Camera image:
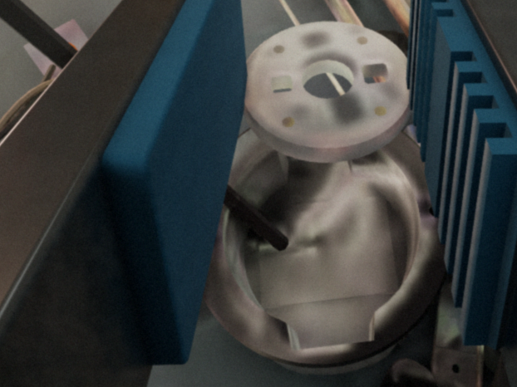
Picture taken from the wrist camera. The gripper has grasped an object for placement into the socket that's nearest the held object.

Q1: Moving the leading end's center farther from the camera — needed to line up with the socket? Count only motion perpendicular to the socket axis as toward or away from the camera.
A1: no
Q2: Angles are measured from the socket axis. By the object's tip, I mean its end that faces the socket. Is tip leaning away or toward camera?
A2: toward
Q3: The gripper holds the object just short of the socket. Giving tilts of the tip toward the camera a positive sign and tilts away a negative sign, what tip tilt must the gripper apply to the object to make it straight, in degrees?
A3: -14°
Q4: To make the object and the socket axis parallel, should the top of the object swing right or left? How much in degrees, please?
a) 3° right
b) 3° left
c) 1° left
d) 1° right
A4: b
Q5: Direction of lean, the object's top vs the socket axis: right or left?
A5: right
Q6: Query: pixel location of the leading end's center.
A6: [327, 91]
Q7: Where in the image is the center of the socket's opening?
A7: [321, 222]
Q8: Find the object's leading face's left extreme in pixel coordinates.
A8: [240, 98]
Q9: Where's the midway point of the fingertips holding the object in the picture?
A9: [326, 23]
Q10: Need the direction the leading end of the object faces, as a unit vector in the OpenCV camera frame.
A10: [-0.02, 0.66, 0.75]
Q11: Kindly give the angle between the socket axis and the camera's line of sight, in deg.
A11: 15°
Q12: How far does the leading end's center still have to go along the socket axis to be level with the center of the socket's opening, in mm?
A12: 34.8 mm
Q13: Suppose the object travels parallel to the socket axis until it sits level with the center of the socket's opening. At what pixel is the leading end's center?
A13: [333, 170]
